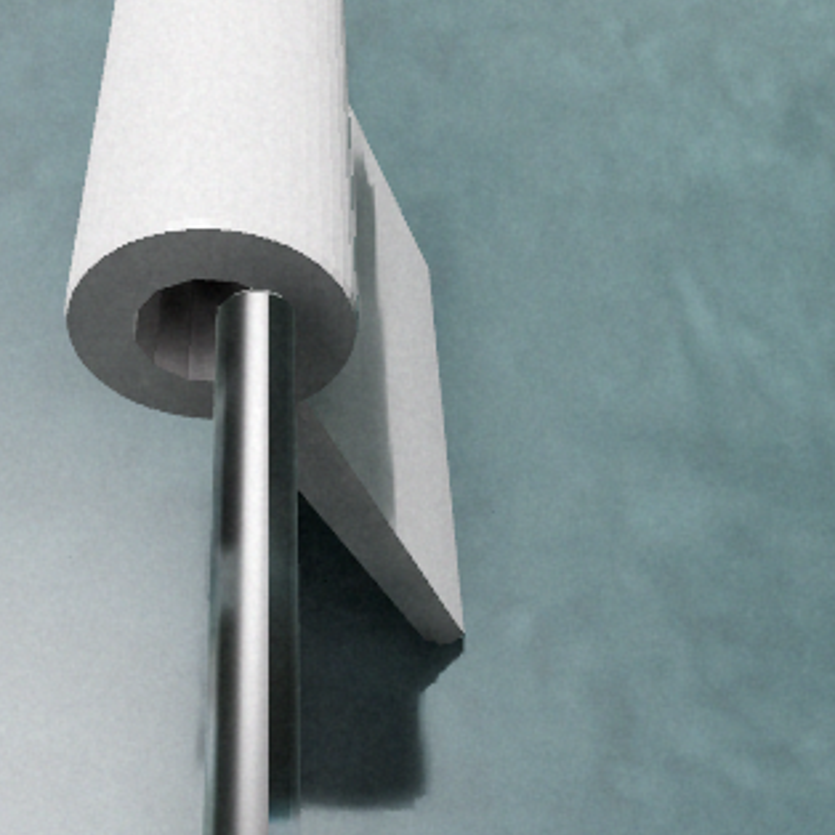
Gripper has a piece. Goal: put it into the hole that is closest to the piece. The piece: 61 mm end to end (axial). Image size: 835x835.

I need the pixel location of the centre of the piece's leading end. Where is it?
[255, 306]
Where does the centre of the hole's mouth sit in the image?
[211, 333]
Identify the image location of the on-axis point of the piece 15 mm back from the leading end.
[253, 566]
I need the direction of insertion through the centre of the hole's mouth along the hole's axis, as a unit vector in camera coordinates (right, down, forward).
[0.03, -0.78, 0.63]
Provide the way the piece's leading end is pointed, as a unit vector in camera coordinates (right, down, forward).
[0.02, -0.87, 0.48]
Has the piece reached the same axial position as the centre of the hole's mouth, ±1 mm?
no
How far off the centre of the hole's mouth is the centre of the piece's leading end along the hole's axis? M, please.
0.004 m
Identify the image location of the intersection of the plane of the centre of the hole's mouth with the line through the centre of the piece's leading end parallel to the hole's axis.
[257, 252]
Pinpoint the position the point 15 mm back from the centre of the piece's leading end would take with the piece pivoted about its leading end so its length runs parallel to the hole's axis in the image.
[248, 542]
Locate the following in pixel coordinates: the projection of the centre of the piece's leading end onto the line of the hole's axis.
[207, 385]
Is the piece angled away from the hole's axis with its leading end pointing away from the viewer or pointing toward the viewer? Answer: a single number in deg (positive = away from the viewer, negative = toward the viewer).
-10
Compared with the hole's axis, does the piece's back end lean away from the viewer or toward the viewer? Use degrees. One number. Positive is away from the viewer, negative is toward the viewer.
10
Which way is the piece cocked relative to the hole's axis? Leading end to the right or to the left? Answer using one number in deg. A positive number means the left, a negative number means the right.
1
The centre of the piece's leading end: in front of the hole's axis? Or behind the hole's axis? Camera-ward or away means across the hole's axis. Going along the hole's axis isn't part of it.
in front
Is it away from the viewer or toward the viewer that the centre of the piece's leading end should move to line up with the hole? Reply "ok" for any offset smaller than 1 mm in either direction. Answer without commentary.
away
